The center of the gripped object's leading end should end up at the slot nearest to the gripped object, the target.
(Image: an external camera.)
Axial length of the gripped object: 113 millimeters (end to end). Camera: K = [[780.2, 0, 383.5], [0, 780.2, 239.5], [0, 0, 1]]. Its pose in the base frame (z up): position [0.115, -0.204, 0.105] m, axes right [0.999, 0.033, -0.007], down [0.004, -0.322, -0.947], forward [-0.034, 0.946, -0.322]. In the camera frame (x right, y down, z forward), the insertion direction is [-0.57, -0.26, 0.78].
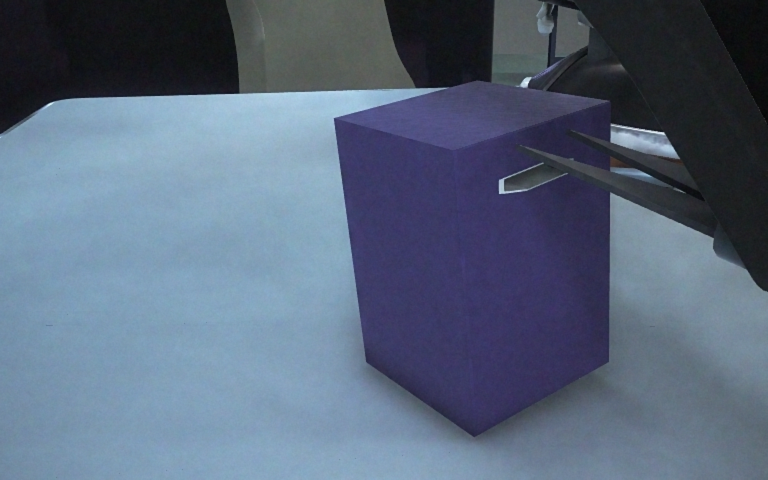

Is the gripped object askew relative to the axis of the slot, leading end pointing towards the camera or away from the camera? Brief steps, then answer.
Leading end at [541, 138]
30 mm back along its center line: [682, 192]
If it were straight, that would be at [684, 170]
The difference has a component of 5.9 px away from the camera
At about 3.75 px/mm, that's 5.9 / 3.75 = 1.6 mm
Its tail end leans asin(1.6 / 30) = 3° that way, so its leading end points towards the camera
So: Towards
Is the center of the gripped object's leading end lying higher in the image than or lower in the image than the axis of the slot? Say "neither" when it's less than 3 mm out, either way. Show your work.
Leading end at [541, 138], slot at [537, 175]
Gap along the axis ≈ 5.9 mm
Pushed straight in, it lands at [518, 133]
Its miss has a component of 35.9 px up in the image
Scale that way ≈ 5.28 px/mm
Offset = 35.9 / 5.28 = 6.8 mm
So: Higher
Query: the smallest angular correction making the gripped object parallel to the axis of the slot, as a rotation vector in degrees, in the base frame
[-5, -4, -1]
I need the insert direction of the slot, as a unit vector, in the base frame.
[-0.60, 0.80, 0.00]
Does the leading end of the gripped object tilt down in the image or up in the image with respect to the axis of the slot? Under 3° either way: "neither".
Up
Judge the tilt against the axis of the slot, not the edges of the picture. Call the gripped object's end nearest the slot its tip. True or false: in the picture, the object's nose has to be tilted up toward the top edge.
False
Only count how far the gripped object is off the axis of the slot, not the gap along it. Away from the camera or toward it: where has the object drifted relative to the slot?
Toward it
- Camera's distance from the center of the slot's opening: 15.6 cm
